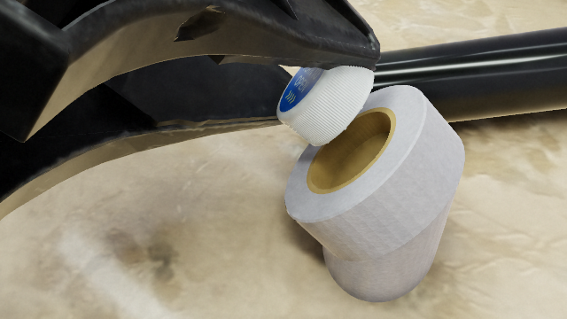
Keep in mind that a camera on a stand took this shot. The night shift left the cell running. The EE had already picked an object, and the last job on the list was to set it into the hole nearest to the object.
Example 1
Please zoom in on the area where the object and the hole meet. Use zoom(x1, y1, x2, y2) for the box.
zoom(270, 40, 470, 240)
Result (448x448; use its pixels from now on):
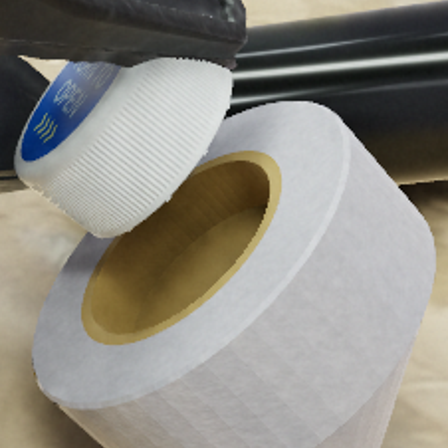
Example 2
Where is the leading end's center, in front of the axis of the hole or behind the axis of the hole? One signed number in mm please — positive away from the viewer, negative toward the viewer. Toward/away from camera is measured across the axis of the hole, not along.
9.2
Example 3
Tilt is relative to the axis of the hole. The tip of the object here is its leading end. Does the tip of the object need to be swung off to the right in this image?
No.
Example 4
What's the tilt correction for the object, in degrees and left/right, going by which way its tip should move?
8° left
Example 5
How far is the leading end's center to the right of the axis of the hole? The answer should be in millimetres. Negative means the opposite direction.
7.2
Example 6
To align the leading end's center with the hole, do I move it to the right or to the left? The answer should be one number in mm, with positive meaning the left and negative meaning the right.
7.2
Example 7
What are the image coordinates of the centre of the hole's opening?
[176, 245]
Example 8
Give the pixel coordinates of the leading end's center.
[159, 151]
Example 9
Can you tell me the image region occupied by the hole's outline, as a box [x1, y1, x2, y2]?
[91, 160, 270, 333]
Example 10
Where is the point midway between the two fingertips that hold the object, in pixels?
[145, 129]
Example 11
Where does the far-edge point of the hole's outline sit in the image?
[146, 210]
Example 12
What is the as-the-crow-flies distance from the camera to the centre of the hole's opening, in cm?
17.1 cm
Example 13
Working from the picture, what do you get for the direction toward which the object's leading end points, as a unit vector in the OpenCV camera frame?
[0.78, 0.54, 0.32]
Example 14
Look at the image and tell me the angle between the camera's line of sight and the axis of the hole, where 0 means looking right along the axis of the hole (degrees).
64
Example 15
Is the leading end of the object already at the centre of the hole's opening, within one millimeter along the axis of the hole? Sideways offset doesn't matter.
No
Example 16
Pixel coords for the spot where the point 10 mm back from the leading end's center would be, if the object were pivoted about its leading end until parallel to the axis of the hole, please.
[113, 102]
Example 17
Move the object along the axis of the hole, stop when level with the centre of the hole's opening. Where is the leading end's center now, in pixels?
[195, 189]
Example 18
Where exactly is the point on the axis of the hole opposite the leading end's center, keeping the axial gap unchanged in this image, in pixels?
[139, 206]
